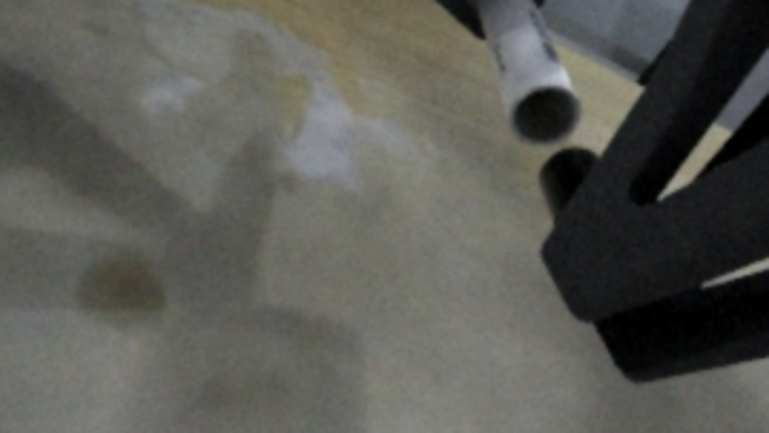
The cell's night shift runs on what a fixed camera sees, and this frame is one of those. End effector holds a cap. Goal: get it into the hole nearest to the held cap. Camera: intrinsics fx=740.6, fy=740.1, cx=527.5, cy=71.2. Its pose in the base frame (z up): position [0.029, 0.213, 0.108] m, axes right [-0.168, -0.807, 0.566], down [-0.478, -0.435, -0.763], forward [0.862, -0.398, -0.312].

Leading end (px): (570, 174)
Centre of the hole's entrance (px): (545, 116)
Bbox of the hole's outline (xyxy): [514, 89, 576, 143]
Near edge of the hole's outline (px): (536, 91)
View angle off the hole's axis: 34°
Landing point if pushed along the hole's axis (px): (551, 123)
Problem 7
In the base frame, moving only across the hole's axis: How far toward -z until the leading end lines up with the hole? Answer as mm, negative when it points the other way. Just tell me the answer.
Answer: -0.6
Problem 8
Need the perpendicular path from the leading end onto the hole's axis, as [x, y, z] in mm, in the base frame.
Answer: [0.0, 2.0, 0.6]
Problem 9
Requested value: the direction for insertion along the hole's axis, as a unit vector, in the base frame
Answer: [1.00, 0.00, 0.00]
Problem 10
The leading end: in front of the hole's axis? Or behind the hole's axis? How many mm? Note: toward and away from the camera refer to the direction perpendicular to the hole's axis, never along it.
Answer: Behind, 1.9 mm
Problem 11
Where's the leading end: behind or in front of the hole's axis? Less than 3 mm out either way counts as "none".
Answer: none
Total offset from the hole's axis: 2.1 mm
